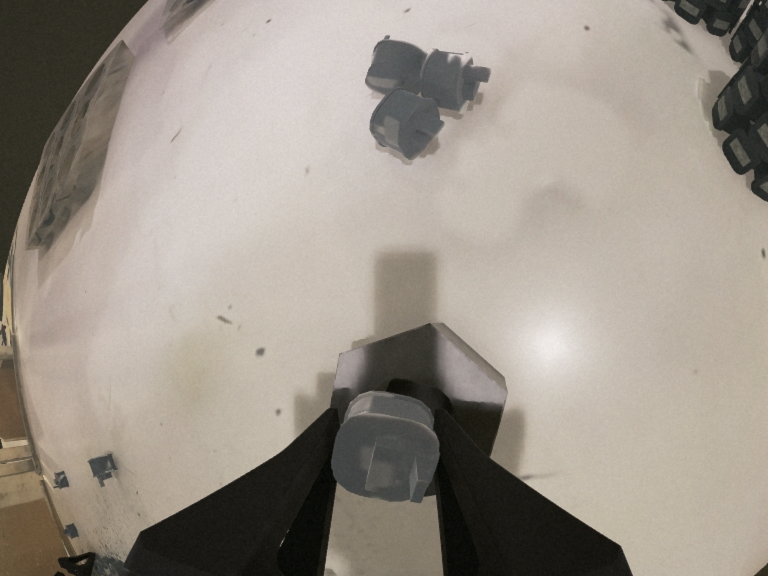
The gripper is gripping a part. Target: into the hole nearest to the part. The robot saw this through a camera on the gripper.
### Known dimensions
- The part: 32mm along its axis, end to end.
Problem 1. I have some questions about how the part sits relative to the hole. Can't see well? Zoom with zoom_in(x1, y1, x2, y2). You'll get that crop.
zoom_in(270, 250, 510, 490)
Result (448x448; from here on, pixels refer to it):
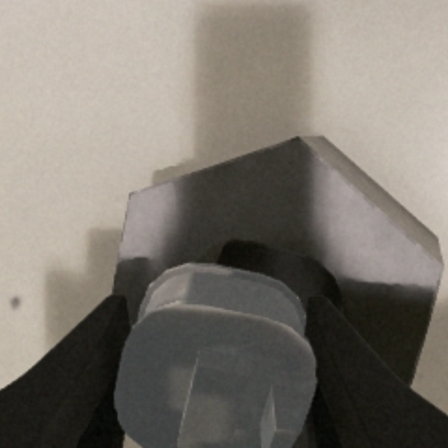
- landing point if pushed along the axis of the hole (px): [237, 322]
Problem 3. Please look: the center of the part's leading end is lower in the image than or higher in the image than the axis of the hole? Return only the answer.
lower
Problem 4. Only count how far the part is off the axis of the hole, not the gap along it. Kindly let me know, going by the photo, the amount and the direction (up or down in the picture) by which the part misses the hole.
Down, 0.8 mm
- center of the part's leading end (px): [218, 341]
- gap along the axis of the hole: 12.5 mm
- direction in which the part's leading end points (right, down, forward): [0.05, -0.03, 1.00]
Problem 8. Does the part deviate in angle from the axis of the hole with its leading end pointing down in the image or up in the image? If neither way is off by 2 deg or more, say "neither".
up
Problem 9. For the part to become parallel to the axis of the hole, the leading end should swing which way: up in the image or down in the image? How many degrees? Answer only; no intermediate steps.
down, 8 deg
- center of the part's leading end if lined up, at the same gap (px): [242, 339]
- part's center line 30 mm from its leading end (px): [210, 431]
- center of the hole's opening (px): [258, 320]
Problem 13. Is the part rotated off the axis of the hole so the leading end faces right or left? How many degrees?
left, 16 deg
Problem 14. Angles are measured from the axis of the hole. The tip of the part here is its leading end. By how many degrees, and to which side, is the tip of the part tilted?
16° to the left
